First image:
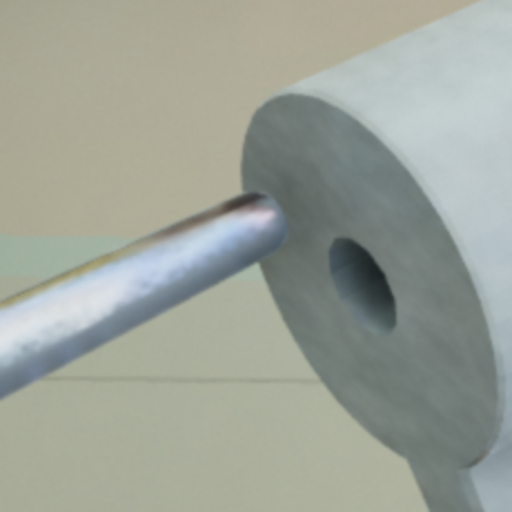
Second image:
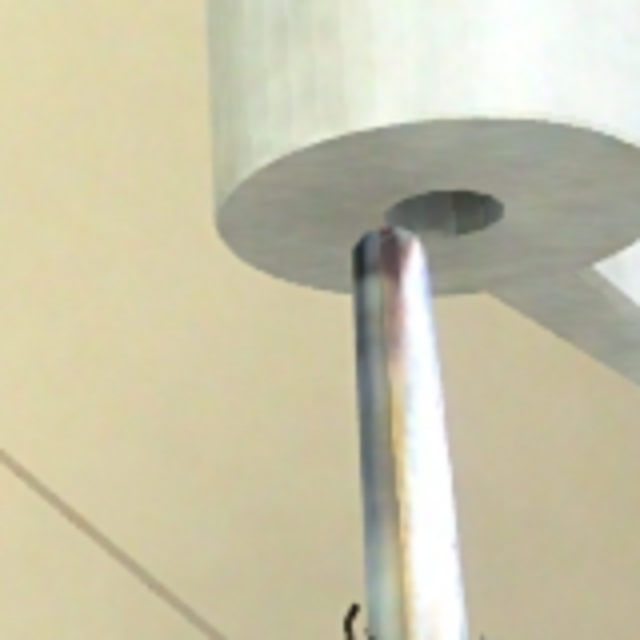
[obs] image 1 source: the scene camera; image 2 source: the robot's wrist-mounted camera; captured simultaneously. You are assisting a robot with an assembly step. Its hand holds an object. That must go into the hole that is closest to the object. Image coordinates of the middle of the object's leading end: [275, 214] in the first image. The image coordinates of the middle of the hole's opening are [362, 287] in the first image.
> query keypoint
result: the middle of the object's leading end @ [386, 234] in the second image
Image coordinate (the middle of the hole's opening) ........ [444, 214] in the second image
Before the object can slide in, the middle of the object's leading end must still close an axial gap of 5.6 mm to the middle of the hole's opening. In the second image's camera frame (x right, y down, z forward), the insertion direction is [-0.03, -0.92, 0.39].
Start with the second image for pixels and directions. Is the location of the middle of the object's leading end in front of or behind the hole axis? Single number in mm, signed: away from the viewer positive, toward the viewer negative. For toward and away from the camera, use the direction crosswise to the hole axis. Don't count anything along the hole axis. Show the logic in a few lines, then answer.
The second image: leading end at [386, 234], hole at [444, 214]
The first image: leading end at [275, 214], hole at [362, 287]
Let g be the gap along the axis, d the offset away from the second image's camera, and s the offset to the right in the second image
s ≈ -5.6 mm
In the second image it looks 1.4 mm out along the axis: 0.92 g + 0.39 d = 1.4
In the first image it looks -10.8 mm across the axis (down is positive): 0.78 d + 0.63 s = -10.8
Solving: g = 5.5 mm, d = -9.3 mm
So: -9.3
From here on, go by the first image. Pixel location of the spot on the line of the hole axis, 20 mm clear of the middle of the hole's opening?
[203, 371]
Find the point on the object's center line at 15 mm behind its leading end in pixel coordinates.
[152, 275]
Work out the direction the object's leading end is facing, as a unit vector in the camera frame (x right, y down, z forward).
[0.73, -0.42, 0.54]
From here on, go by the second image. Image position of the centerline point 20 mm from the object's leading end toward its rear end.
[402, 437]
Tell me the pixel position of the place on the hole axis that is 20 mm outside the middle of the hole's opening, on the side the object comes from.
[460, 408]
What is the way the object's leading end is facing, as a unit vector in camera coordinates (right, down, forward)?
[-0.04, -0.92, 0.39]
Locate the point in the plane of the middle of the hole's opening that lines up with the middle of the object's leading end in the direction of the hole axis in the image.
[382, 179]
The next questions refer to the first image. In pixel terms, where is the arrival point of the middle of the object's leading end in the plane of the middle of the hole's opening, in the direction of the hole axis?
[319, 193]
